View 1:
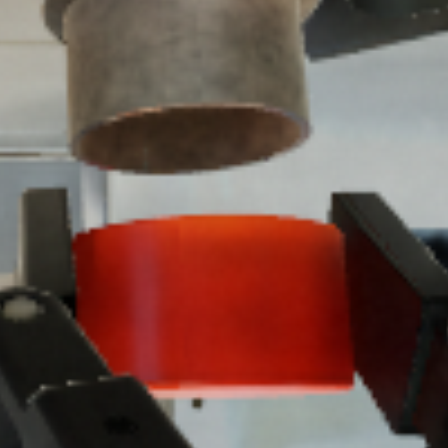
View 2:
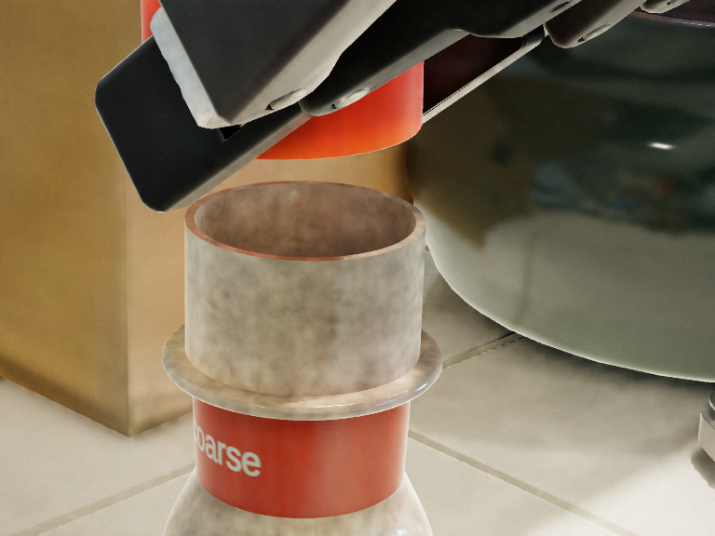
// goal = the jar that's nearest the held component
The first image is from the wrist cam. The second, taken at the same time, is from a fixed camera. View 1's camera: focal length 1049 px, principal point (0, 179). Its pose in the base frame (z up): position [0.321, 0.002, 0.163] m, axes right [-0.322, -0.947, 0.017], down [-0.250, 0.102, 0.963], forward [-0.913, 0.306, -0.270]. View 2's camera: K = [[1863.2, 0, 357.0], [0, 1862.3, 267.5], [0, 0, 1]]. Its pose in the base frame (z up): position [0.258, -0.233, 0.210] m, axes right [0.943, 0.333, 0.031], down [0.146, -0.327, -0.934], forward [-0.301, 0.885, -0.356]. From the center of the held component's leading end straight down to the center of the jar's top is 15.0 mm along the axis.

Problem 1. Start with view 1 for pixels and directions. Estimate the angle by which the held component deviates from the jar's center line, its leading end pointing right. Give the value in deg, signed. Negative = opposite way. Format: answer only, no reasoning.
1
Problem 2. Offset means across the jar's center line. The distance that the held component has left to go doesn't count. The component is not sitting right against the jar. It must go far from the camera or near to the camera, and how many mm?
Near to the camera, by 3.8 mm.
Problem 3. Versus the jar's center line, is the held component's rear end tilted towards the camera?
no
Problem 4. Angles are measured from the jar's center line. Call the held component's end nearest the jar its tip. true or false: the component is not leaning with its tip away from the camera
true
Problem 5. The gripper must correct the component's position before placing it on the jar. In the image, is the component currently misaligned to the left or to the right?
To the right
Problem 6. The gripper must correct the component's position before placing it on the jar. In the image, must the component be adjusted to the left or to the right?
To the left
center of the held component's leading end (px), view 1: (199, 240)
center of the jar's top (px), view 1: (188, 142)
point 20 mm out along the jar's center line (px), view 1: (196, 267)
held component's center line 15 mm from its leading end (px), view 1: (204, 336)
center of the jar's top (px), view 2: (305, 218)
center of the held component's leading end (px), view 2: (283, 123)
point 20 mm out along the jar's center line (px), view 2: (308, 94)
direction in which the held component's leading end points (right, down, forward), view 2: [-0.01, 0.94, 0.33]
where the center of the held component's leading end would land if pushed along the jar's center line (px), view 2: (282, 215)
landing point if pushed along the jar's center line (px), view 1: (193, 149)
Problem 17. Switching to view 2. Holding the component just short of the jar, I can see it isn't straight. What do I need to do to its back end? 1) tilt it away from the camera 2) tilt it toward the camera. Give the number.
2
